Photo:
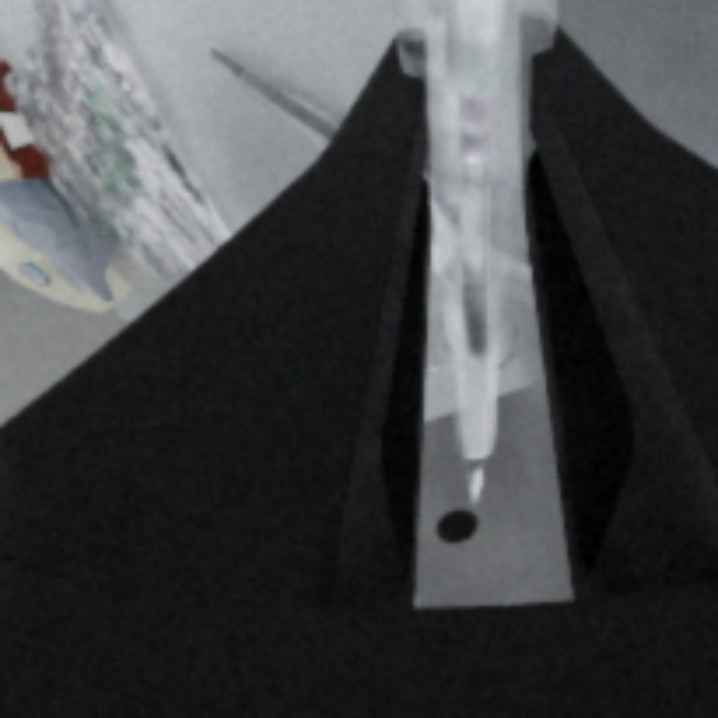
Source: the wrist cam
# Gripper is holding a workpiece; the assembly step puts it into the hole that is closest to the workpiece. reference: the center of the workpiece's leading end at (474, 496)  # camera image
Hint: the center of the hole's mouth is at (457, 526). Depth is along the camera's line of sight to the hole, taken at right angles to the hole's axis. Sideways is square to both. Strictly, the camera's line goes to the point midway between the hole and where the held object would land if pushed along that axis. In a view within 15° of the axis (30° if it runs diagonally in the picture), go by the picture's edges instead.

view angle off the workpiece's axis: 31°
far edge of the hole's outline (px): (446, 513)
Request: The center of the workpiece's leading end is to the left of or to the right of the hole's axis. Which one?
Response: right
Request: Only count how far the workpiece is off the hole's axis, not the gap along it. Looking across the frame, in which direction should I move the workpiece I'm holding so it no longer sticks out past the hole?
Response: To the left.
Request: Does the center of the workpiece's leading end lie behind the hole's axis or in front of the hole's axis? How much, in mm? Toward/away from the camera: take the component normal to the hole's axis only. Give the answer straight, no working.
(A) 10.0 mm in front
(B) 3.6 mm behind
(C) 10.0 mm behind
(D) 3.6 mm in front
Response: D
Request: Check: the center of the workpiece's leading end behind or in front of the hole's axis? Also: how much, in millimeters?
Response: 3.6 mm in front
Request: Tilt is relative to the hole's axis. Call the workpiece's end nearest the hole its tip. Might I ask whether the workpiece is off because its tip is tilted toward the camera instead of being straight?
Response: No
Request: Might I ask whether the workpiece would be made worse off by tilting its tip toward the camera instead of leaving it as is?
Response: No
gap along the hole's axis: 9.7 mm
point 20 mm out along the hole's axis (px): (411, 471)
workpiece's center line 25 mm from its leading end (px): (474, 415)
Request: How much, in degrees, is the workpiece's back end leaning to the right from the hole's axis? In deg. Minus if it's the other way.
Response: 17
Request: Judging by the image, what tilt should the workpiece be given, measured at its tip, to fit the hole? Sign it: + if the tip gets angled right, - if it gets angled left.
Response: 17°
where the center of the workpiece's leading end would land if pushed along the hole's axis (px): (494, 521)
